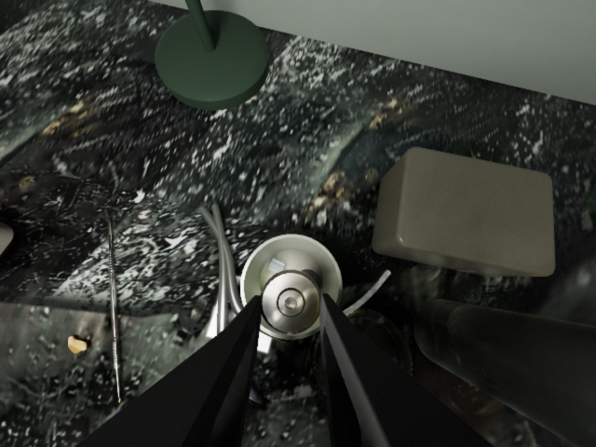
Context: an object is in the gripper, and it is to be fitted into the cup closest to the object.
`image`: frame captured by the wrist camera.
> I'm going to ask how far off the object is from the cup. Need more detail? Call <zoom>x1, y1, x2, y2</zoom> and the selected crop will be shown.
<zoom>190, 200, 390, 400</zoom>
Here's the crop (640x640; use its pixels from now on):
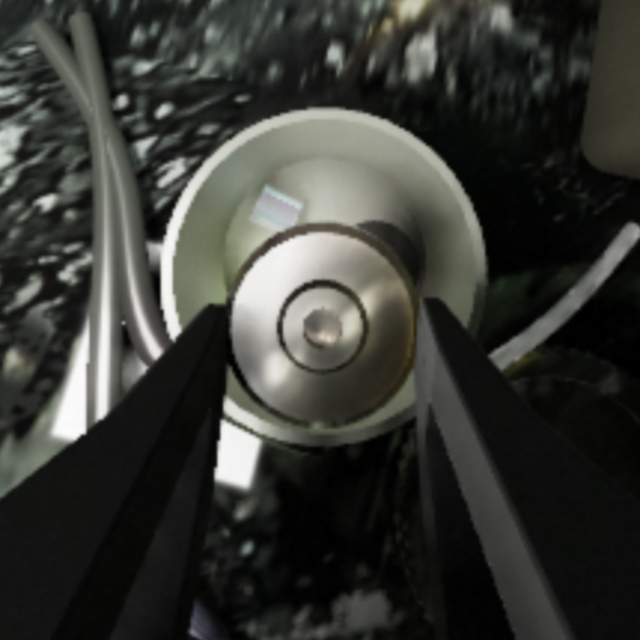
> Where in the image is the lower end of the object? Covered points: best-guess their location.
(323, 318)
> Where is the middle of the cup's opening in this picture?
(324, 269)
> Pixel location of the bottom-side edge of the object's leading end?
(322, 420)
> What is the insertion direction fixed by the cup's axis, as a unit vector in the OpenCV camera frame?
[-0.03, 0.22, 0.98]
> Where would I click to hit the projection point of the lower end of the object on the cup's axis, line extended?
(324, 273)
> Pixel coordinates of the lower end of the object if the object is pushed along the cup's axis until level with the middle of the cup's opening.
(323, 309)
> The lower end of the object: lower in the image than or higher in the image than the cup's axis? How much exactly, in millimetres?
lower, 7.1 mm
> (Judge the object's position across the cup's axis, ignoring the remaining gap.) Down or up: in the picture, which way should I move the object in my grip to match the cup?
up
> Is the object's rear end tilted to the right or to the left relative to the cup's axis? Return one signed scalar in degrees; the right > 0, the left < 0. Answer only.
0
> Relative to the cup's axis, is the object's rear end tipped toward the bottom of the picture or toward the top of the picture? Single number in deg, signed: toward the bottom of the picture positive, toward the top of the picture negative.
6
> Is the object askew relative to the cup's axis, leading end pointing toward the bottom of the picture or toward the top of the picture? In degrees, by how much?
up, 6°
